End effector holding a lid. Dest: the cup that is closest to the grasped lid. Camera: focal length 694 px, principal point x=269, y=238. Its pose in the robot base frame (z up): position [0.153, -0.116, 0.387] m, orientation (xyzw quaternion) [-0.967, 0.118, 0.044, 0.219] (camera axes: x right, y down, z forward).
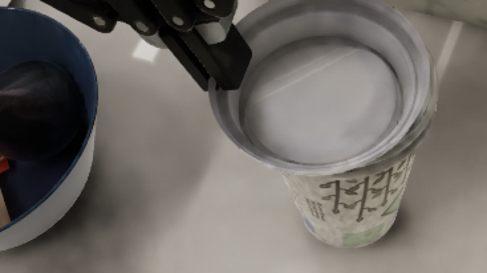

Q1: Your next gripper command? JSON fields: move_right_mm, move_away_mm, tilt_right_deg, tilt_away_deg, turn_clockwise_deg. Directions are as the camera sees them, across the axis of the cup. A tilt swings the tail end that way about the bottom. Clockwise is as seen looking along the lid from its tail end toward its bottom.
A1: {"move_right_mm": 9.7, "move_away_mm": 17.6, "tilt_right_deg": 0, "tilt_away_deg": 1, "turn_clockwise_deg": 0}
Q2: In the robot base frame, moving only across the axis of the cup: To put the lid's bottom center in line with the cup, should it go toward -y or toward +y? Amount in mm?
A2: 15.7 mm +y
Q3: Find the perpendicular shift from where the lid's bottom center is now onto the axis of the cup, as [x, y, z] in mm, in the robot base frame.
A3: [12.5, 15.7, 0.0]
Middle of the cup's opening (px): x=339, y=83
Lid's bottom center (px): x=320, y=102
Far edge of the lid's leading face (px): x=314, y=36
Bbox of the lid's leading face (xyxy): [237, 35, 404, 175]
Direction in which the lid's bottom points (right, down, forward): [0.13, 0.40, 0.91]
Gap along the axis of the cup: 11.5 mm
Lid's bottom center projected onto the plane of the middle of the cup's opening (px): x=321, y=117
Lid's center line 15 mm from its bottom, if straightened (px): x=317, y=81
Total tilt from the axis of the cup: 1.1 degrees
